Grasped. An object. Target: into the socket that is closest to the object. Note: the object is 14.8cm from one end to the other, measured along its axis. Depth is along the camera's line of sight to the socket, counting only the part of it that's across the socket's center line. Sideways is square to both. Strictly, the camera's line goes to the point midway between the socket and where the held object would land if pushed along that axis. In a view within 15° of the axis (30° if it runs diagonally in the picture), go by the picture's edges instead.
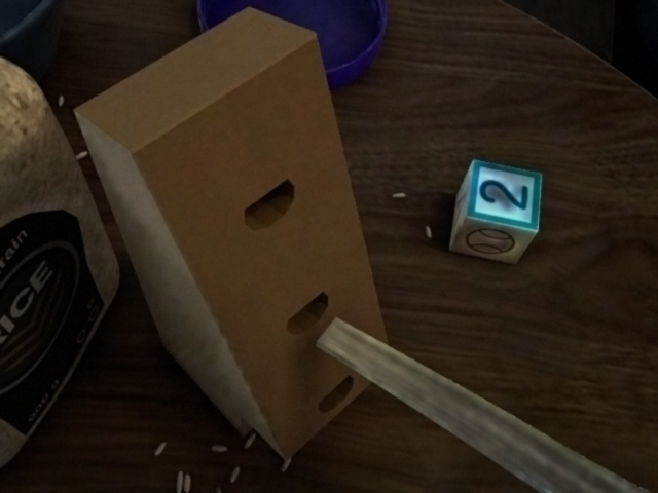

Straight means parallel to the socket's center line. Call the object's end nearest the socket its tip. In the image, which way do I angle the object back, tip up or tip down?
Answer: Tip up
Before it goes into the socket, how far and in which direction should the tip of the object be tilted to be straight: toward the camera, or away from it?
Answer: 14° away from the camera
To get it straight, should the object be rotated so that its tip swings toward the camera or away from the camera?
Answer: Away from the camera
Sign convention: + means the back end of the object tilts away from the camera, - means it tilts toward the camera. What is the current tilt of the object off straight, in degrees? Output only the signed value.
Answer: +14
